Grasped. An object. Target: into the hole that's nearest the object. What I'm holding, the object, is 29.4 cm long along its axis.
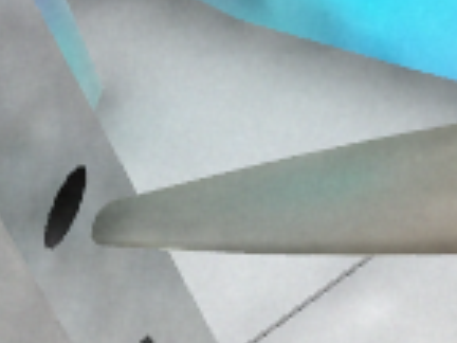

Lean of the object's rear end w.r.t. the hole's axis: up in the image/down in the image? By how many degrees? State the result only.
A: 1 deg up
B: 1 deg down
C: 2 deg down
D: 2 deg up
D
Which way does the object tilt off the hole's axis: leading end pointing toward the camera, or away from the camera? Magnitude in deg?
6 deg toward
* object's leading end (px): (96, 224)
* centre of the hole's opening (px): (65, 207)
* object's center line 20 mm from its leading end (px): (268, 207)
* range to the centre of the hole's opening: 35.9 cm
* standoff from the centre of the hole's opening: 3 mm
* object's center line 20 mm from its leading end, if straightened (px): (261, 214)
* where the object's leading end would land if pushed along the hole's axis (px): (72, 225)
